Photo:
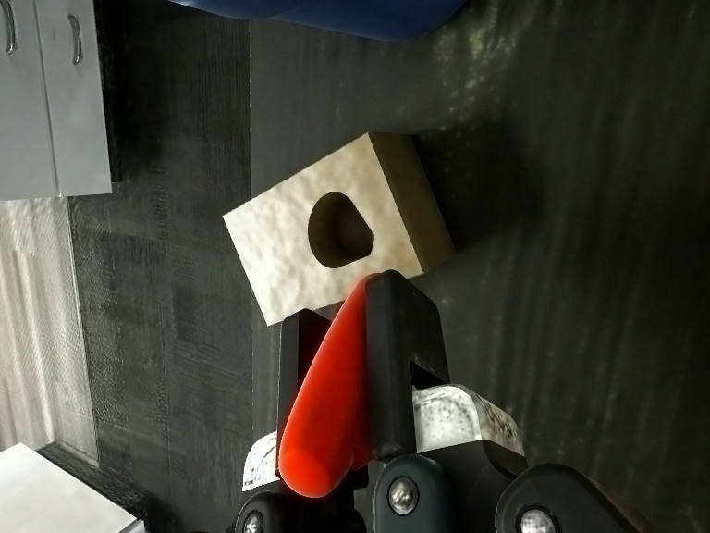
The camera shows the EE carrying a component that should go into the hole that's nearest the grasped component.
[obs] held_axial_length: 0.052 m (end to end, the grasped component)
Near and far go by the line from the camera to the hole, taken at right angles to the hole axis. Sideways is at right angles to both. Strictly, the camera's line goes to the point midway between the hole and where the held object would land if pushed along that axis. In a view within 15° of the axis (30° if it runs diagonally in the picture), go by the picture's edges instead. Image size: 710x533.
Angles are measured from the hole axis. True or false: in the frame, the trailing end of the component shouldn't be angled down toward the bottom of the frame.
True
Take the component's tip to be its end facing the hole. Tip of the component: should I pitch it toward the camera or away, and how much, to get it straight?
Toward, 2°
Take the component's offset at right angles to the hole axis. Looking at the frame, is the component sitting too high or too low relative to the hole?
Too low
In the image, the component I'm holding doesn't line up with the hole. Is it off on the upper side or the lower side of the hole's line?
lower
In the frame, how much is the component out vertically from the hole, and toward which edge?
25 mm, toward the bottom edge
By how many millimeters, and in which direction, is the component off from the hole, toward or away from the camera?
12 mm toward the camera
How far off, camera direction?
12 mm too close to the camera.
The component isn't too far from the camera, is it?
No, it isn't.
